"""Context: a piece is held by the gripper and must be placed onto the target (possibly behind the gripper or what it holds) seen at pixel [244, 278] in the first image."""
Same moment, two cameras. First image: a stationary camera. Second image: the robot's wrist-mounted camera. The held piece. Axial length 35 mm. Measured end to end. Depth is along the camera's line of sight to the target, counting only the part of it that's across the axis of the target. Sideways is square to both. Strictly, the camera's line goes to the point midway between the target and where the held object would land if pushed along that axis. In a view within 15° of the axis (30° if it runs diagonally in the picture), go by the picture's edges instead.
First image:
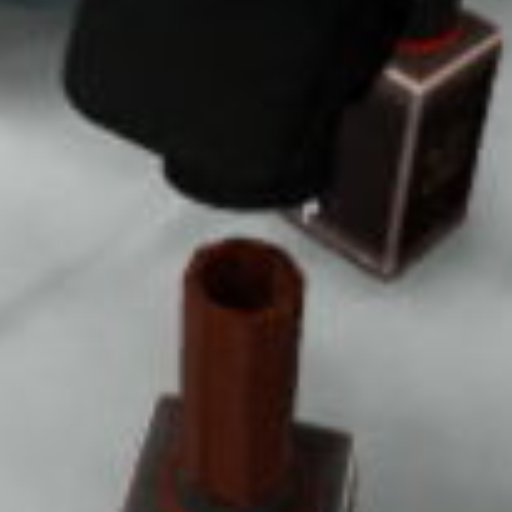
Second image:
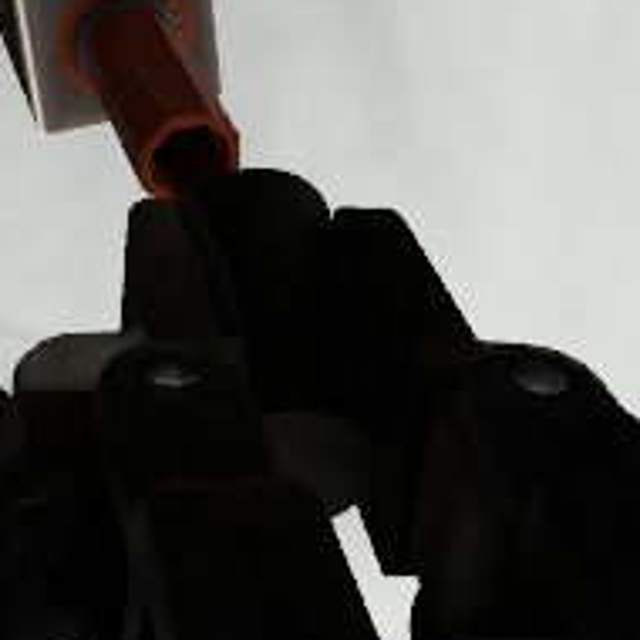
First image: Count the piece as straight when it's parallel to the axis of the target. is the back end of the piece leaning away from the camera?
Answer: yes
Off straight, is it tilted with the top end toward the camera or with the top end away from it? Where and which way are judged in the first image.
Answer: Top away
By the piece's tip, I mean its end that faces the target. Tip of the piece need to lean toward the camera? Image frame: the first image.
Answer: No
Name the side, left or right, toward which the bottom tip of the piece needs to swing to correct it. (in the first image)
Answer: left
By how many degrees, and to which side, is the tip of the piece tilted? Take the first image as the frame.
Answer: 4° to the right
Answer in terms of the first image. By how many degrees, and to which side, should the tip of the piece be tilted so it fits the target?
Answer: 4° to the left
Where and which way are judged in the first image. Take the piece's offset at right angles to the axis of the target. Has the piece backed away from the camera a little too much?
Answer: No
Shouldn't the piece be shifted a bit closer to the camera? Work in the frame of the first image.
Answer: No
